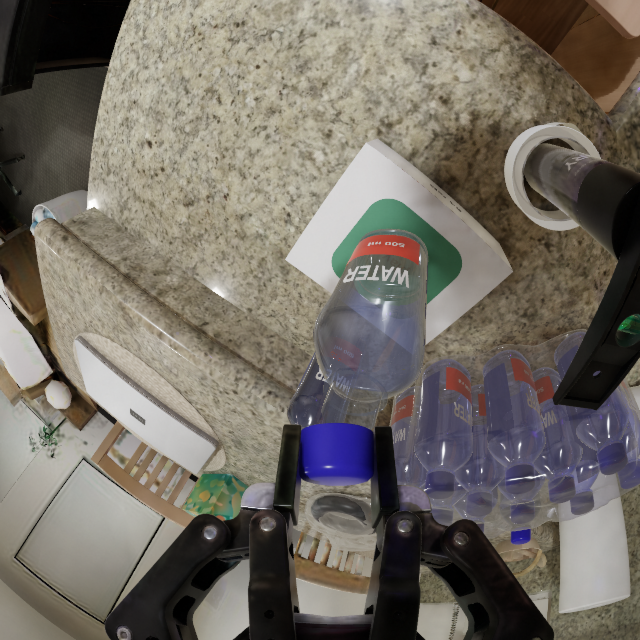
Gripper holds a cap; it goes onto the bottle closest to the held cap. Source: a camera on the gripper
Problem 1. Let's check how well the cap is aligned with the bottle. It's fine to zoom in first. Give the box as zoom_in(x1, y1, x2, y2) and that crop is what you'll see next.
zoom_in(270, 350, 420, 500)
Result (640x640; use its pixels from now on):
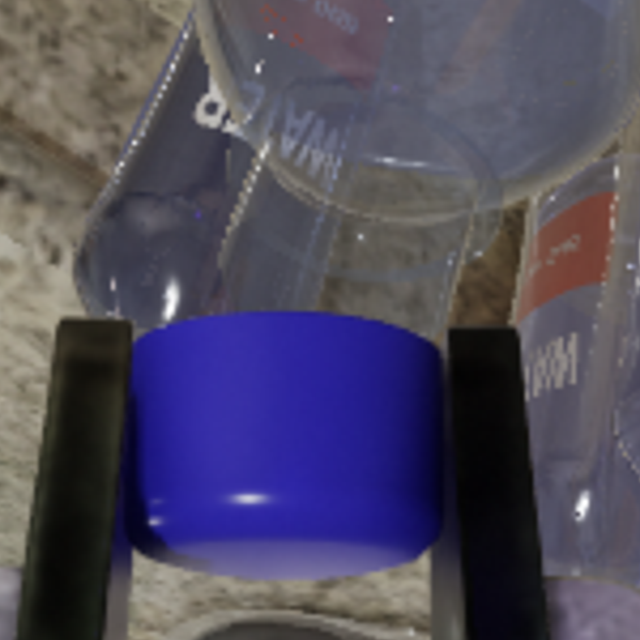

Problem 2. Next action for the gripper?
Tilt the cap's tail end 16° left and 13° towards the camera, pivoting on its leading end. Move the cap 2.1 mm right and 3.6 mm away from the camera. Then slide it straight on.
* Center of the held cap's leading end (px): [283, 362]
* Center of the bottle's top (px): [329, 290]
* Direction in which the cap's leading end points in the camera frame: [0.04, -0.78, 0.62]
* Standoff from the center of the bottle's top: 12.7 mm
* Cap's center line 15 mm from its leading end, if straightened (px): [239, 491]
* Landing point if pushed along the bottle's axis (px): [316, 264]
